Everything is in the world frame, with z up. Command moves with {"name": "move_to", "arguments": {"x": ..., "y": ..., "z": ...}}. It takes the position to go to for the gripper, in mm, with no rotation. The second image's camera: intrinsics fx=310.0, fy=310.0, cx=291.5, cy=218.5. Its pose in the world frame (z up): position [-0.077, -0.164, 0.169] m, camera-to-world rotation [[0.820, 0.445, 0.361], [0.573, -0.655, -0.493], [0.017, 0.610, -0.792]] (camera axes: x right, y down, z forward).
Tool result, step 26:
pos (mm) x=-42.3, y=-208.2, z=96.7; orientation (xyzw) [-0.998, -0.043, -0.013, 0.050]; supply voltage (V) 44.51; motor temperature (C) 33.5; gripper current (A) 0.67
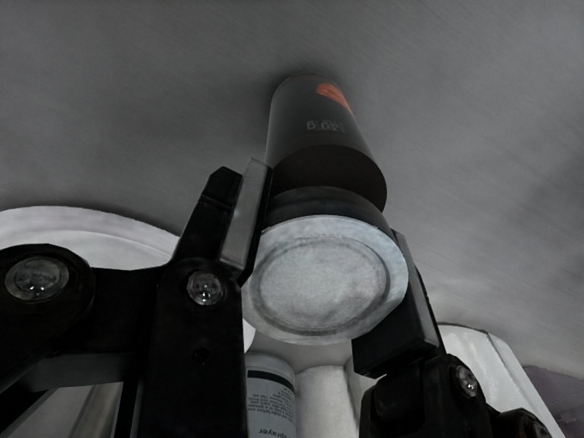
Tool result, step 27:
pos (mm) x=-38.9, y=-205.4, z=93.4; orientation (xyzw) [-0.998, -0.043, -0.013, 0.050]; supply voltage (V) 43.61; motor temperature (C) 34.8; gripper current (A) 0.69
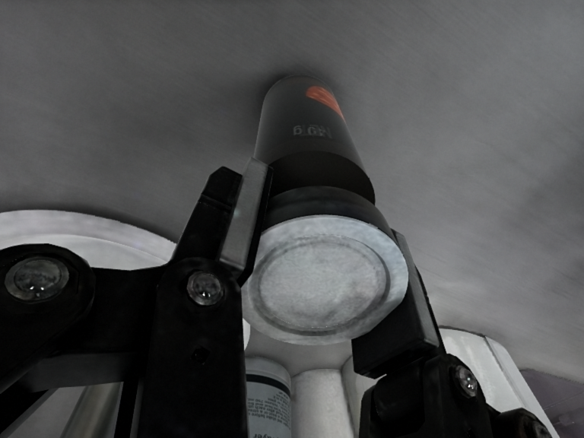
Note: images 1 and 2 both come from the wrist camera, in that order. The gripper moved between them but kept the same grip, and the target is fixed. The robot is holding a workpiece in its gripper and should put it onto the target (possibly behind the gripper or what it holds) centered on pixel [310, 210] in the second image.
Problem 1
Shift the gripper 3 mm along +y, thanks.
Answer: {"name": "move_to", "arguments": {"x": -38.9, "y": -202.4, "z": 93.4}}

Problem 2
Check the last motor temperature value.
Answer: 34.8 C

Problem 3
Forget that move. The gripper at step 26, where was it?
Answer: x=-42.3, y=-208.2, z=96.7

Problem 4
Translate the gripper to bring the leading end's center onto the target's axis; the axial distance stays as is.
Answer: {"name": "move_to", "arguments": {"x": -38.8, "y": -205.2, "z": 93.4}}
